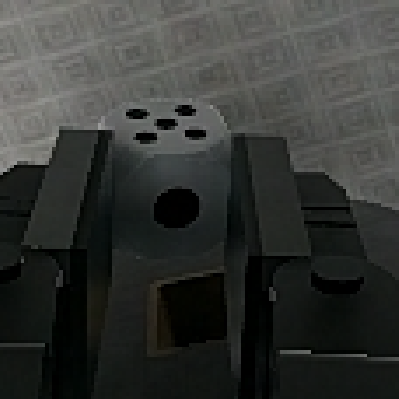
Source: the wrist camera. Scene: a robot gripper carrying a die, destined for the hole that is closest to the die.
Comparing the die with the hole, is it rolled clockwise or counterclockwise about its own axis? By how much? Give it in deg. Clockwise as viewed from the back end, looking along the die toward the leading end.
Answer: counterclockwise, 11 deg

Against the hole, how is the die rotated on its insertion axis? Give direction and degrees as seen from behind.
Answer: Anticlockwise 11°

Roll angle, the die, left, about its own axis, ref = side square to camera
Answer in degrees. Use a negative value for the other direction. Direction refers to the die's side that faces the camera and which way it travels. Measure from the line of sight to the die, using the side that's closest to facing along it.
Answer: -12
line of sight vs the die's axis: 57 deg
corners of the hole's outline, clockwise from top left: [158, 284], [282, 259], [294, 323], [156, 351]
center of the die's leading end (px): [164, 228]

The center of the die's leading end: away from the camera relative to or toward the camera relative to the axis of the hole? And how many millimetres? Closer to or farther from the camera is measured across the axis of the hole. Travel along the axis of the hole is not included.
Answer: away, 3 mm

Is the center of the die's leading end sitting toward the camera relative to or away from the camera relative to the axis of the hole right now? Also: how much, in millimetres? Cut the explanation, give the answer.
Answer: away, 3 mm
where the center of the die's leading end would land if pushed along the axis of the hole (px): [183, 302]
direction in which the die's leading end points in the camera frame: [-0.02, 0.87, 0.49]

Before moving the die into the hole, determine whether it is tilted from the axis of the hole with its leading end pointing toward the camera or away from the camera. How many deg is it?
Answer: away, 8 deg
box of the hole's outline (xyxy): [156, 259, 294, 351]

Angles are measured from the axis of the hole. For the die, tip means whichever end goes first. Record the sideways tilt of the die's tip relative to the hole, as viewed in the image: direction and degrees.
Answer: Left, 14°

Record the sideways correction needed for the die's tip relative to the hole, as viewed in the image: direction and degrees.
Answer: Right, 14°
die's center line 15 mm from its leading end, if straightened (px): [138, 130]
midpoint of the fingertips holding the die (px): [170, 222]

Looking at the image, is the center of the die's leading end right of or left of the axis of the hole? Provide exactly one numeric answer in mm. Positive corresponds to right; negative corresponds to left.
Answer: -5

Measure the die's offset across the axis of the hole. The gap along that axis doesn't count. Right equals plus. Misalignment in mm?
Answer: -5 mm

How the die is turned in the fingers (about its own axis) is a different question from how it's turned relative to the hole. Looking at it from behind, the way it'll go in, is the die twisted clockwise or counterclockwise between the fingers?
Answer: counterclockwise

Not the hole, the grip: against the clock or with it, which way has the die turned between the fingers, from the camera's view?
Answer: against
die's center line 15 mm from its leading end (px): [166, 133]
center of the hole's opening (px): [222, 303]
